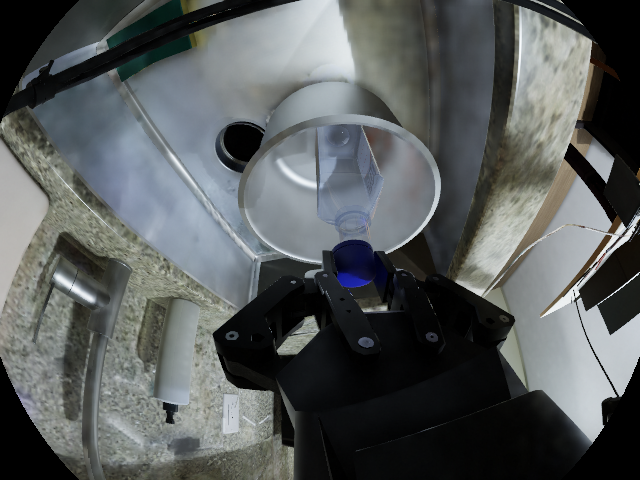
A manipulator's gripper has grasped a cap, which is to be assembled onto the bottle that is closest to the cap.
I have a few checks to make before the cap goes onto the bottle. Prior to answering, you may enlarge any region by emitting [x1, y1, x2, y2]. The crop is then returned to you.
[310, 200, 410, 300]
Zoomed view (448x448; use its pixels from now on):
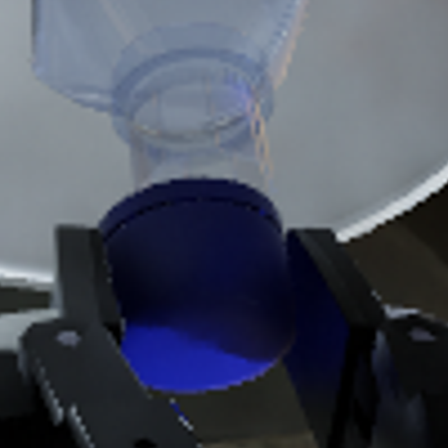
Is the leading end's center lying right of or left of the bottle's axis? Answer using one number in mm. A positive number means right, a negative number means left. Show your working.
Leading end at (188, 238), bottle at (206, 193)
Gap along the axis ≈ 14.4 mm
Pushed straight on, it lands at (179, 170)
Its miss has a component of 23.8 px left
Scale that way ≈ 5.61 px/mm
Offset = 23.8 / 5.61 = 4.2 mm
So: -4.2
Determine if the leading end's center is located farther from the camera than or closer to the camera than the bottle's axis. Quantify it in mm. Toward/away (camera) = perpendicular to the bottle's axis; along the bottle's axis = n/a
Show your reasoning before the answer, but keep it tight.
Leading end at (188, 238), bottle at (206, 193)
Gap along the axis ≈ 14.4 mm
Pushed straight on, it lands at (179, 170)
Its miss has a component of 26.7 px closer to the camera
Scale that way ≈ 3.3 px/mm
Offset = 26.7 / 3.3 = 8.1 mm
So: closer, 8.1 mm
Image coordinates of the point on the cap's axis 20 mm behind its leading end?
(201, 340)
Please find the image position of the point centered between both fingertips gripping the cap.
(190, 275)
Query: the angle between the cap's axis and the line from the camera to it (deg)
53°
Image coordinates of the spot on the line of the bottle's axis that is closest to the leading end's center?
(216, 260)
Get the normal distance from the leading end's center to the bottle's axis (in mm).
9.1 mm
